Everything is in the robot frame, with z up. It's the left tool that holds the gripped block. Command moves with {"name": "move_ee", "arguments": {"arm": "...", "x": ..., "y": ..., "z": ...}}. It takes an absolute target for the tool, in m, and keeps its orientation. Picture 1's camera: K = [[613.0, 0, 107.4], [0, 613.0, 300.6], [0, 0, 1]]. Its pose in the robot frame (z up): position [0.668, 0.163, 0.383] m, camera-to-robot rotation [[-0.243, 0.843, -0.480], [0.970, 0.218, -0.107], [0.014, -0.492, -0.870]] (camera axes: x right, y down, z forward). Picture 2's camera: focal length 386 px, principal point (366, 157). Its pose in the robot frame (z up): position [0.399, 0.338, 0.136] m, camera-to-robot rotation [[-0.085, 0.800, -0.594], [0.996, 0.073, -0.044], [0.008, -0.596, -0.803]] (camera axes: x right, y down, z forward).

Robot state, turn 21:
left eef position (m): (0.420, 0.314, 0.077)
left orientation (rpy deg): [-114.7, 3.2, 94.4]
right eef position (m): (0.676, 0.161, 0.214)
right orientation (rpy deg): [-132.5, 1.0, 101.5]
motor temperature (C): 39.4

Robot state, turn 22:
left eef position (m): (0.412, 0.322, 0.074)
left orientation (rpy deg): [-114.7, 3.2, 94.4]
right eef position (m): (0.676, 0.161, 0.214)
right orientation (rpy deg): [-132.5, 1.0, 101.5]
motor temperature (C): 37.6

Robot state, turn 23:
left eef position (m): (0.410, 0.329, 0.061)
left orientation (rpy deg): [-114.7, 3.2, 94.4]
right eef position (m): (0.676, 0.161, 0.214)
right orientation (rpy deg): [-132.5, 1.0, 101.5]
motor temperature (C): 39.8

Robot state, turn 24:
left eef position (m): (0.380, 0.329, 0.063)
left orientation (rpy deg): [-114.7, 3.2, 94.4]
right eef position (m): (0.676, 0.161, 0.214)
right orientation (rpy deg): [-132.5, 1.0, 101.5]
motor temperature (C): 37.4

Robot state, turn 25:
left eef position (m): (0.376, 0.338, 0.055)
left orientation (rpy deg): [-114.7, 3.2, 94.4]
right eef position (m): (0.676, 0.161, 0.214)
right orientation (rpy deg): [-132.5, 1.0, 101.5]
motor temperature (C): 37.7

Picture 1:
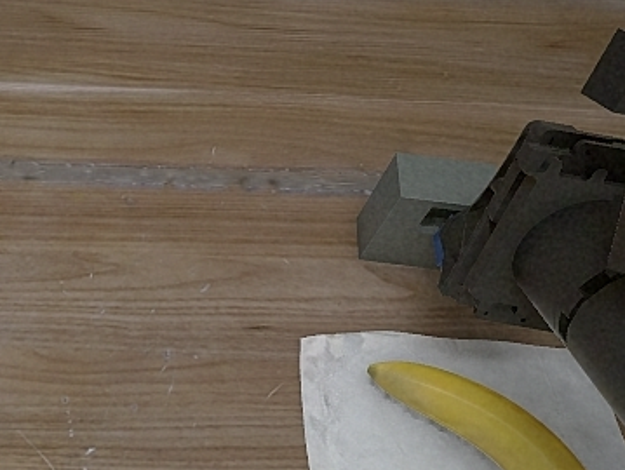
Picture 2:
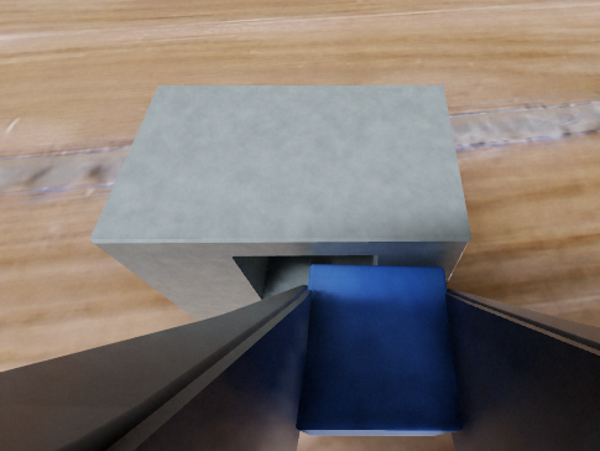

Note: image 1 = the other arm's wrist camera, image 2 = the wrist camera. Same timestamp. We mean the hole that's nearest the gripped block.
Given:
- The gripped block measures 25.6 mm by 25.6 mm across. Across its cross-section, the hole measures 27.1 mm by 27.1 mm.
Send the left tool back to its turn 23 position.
{"name": "move_ee", "arguments": {"arm": "left", "x": 0.410, "y": 0.329, "z": 0.061}}

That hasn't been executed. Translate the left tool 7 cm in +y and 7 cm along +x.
{"name": "move_ee", "arguments": {"arm": "left", "x": 0.446, "y": 0.408, "z": 0.055}}

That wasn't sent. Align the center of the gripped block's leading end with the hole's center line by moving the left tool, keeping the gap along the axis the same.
{"name": "move_ee", "arguments": {"arm": "left", "x": 0.377, "y": 0.325, "z": 0.057}}
